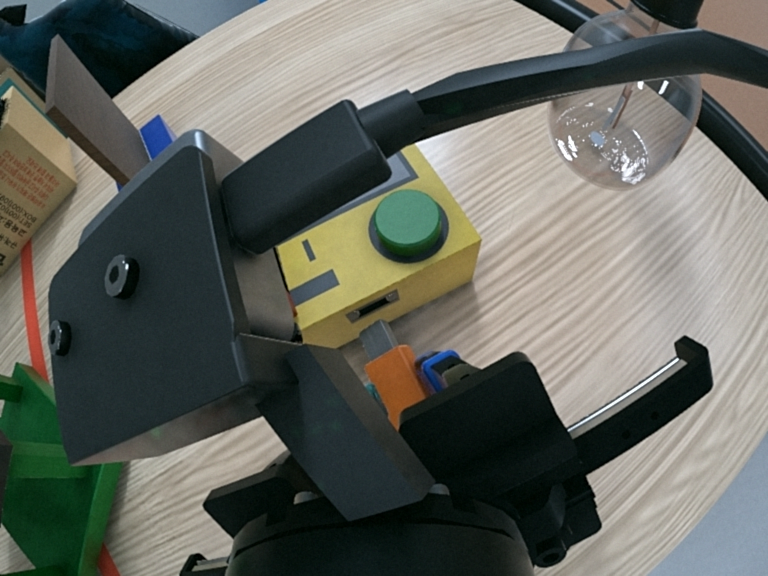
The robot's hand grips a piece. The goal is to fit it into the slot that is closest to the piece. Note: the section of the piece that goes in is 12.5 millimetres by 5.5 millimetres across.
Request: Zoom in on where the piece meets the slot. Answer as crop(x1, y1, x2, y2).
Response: crop(300, 270, 460, 430)
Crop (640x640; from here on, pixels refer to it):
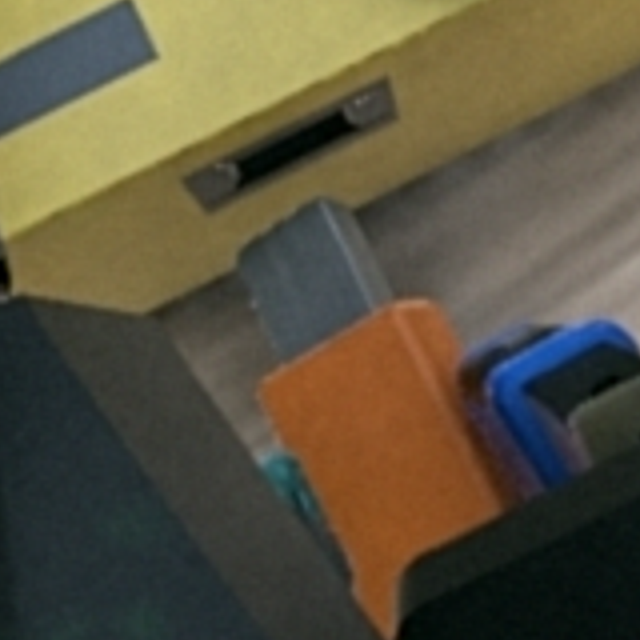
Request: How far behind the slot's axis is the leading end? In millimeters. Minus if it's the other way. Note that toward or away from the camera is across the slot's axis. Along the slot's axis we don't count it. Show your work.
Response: Leading end at (285, 222), slot at (293, 148)
Gap along the axis ≈ 7.0 mm
Pushed straight in, it lands at (258, 166)
Its miss has a component of 0.3 px away from the viewer
Scale that way ≈ 3.1 px/mm
Offset = 0.3 / 3.1 = 0.1 mm
Answer: 0.1
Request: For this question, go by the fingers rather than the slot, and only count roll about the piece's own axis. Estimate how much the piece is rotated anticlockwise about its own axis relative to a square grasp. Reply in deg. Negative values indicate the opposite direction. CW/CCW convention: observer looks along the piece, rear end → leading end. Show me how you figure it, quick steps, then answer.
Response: Across its leading end, its midline runs from (242, 251) to (330, 192)
Square in the fingers, that would run from (235, 250) to (336, 194)
So it's rolled about 14° anticlockwise
Answer: 14
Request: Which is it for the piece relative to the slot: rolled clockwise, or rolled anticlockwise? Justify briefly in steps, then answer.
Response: Across its leading end, its midline runs from (242, 251) to (330, 192)
Matched to the slot, that would run from (232, 248) to (339, 196)
So it's rolled about 27° anticlockwise
Answer: Anticlockwise
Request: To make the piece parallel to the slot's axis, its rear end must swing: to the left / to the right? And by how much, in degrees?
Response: 1 deg right
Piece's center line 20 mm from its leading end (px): (367, 392)
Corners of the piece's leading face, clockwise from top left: (228, 251), (317, 192), (343, 193), (256, 250)
